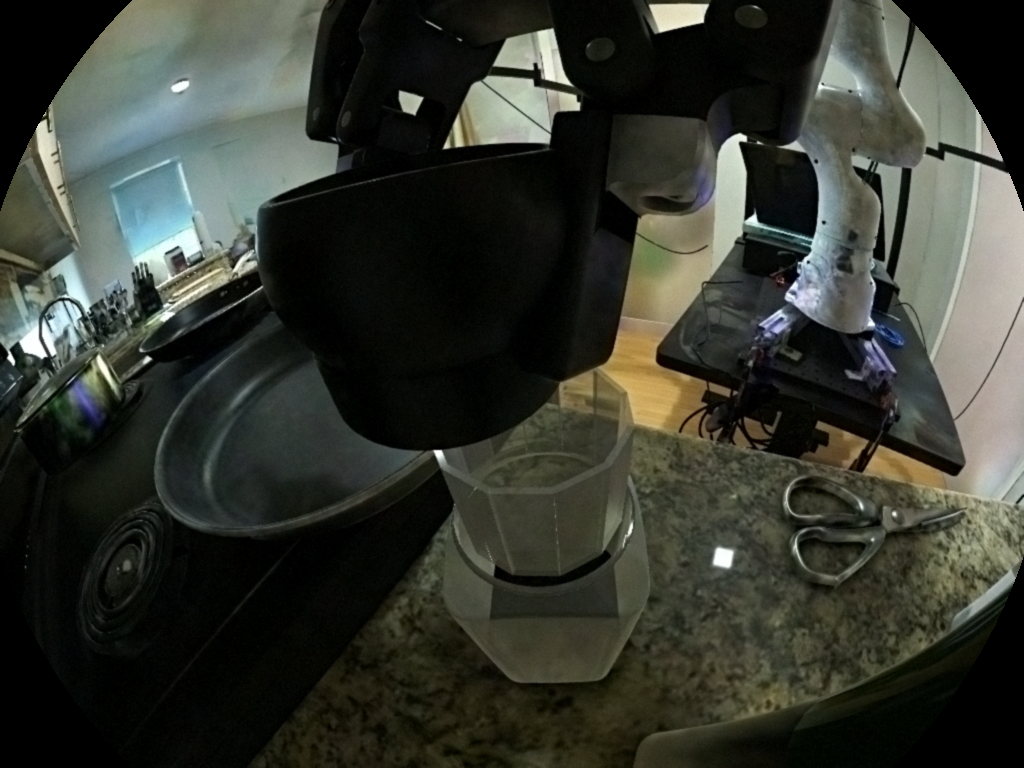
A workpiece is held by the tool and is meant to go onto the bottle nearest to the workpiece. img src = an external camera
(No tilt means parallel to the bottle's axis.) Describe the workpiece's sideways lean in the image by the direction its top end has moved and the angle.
Right, 2°
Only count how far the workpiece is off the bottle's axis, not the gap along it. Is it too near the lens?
No
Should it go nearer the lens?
Yes
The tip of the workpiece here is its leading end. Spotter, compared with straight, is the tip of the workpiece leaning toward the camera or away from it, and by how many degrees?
Away from the camera, 4°
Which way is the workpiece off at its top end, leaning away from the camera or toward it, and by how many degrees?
Toward the camera, 4°
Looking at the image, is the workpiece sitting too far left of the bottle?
Yes
